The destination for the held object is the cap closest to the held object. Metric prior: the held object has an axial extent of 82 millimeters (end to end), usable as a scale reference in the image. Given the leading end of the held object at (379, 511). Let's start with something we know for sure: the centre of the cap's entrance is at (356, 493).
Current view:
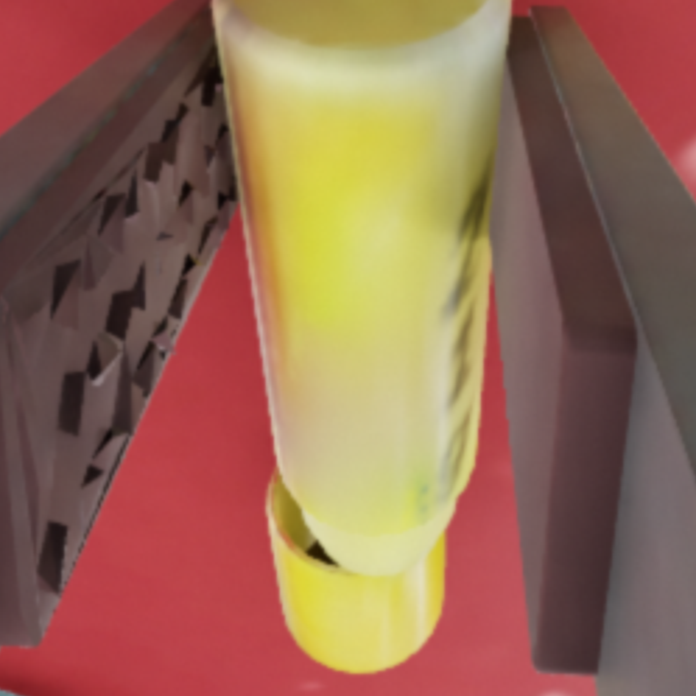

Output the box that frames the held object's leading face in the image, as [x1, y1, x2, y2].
[313, 452, 444, 576]
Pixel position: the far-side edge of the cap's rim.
(353, 426)
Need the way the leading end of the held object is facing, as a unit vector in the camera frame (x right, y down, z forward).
[0.00, 0.78, 0.62]
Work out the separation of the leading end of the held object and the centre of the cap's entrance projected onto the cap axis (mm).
2 mm
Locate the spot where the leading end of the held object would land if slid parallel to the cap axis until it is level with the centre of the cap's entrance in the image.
(379, 518)
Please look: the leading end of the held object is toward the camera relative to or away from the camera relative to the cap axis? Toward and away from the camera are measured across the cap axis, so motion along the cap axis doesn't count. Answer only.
Toward
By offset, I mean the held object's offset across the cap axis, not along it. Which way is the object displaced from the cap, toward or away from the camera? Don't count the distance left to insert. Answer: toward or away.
toward
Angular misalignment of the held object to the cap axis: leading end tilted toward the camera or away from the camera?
Away
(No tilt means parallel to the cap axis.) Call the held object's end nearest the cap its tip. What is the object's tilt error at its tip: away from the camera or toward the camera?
The tip is off by 3° away from the camera.
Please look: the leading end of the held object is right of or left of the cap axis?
Right
